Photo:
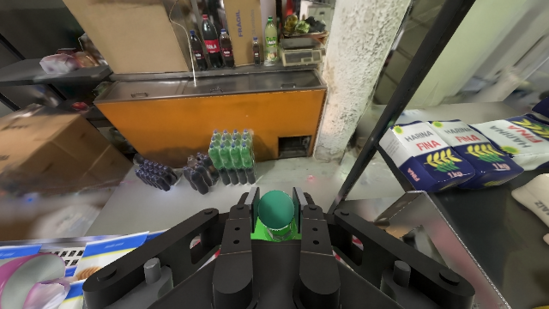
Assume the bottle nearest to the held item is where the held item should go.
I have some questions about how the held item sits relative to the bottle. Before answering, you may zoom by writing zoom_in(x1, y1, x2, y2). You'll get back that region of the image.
zoom_in(220, 150, 320, 250)
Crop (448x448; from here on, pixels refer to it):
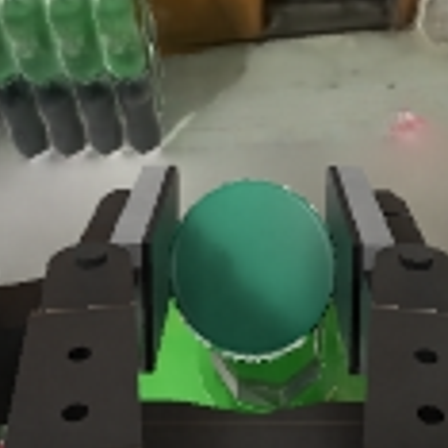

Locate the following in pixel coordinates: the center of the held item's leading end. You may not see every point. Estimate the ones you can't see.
(252, 274)

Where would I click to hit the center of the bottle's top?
(268, 327)

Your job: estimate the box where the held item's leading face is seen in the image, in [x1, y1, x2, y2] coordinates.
[173, 194, 331, 361]

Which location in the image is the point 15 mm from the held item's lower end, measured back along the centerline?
(252, 264)

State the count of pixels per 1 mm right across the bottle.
4.6

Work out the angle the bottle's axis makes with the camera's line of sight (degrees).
20°

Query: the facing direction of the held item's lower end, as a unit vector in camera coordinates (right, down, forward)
[0.01, 0.43, 0.91]

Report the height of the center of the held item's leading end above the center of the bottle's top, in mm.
21.9 mm

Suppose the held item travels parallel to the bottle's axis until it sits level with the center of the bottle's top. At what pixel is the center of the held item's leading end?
(253, 316)

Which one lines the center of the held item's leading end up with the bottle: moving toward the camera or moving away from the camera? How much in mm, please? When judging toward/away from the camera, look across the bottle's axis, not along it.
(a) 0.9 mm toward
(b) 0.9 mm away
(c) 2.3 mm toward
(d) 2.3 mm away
c

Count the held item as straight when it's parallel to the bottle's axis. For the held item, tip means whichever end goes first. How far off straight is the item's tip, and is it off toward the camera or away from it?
17°, away from the camera

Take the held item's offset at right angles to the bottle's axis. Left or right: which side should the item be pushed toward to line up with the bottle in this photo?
right

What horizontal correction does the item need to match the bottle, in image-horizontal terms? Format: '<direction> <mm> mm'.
right 3.2 mm
